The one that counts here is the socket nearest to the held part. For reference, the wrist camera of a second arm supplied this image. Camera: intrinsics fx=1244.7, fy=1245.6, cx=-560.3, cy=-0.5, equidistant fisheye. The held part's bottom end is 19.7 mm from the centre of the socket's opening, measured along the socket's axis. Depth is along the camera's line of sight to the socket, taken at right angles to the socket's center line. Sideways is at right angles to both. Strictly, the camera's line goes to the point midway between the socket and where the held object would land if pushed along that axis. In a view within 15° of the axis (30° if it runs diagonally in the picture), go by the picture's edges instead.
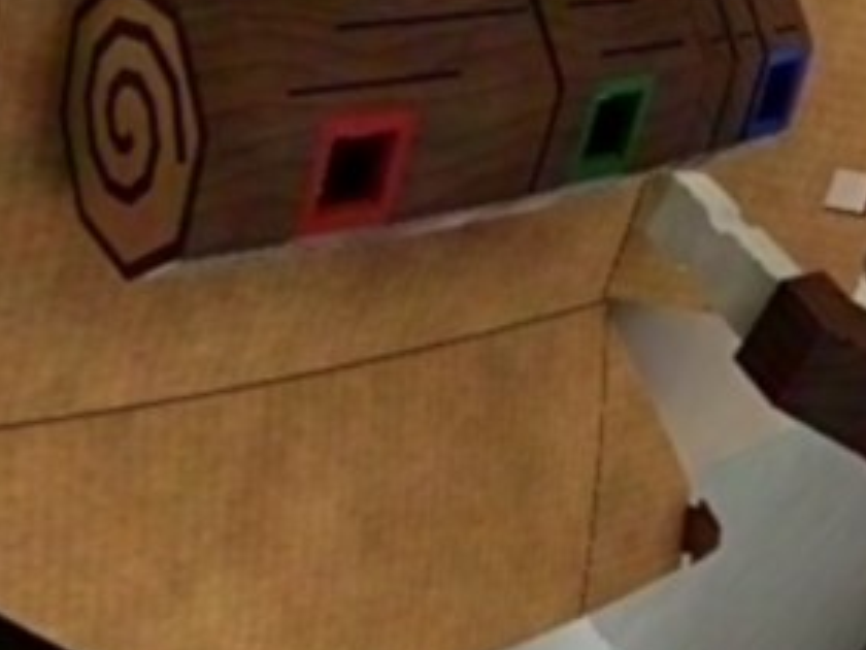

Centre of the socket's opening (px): [611, 129]
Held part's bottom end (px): [663, 191]
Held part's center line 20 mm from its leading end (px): [730, 260]
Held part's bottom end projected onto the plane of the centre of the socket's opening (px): [596, 142]
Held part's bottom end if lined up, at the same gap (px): [679, 178]
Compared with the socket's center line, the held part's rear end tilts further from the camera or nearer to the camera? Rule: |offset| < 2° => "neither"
Further
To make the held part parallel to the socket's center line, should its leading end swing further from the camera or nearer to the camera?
Further
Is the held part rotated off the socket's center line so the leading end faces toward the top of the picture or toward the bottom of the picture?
Up
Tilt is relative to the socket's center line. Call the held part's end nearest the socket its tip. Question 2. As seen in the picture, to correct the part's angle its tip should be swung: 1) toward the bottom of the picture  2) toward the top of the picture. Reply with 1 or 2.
1
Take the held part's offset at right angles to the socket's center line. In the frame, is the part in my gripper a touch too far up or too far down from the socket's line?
down
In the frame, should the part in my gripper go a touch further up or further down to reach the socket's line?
up
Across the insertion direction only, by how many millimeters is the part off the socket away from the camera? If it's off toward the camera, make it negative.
-3.0 mm
